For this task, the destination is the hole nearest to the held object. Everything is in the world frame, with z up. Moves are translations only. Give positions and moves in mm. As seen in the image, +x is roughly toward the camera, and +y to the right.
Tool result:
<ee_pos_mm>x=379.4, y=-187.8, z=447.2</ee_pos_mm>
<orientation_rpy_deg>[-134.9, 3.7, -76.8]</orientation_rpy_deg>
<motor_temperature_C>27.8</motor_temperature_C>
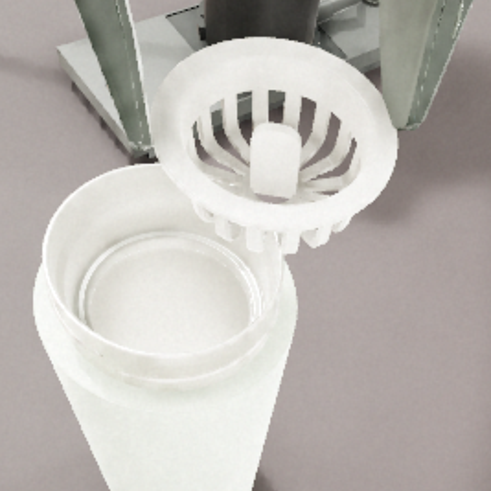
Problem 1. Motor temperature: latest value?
27.8 C
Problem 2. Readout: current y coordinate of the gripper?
-187.8 mm
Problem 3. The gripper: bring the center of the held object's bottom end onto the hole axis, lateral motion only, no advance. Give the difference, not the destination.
x=3.4, y=-20.3, z=0.0
